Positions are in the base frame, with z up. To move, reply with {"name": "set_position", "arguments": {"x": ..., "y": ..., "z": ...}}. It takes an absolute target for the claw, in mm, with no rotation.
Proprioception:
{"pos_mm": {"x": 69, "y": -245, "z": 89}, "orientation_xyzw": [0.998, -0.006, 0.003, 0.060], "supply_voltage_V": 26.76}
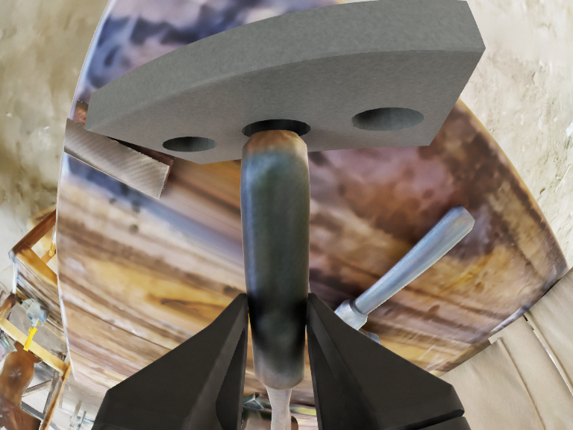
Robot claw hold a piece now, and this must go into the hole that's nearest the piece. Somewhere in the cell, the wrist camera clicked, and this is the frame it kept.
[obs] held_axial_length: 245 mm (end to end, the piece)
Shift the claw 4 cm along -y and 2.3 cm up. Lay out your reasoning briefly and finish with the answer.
Now at {"x": 69, "y": -245, "z": 89}
Move by {"x": 0, "y": -40, "z": 23}
x: 69 + 0 = 69
y: -245 - 40 = -285
z: 89 + 23 = 112
So: {"name": "set_position", "arguments": {"x": 69, "y": -285, "z": 112}}
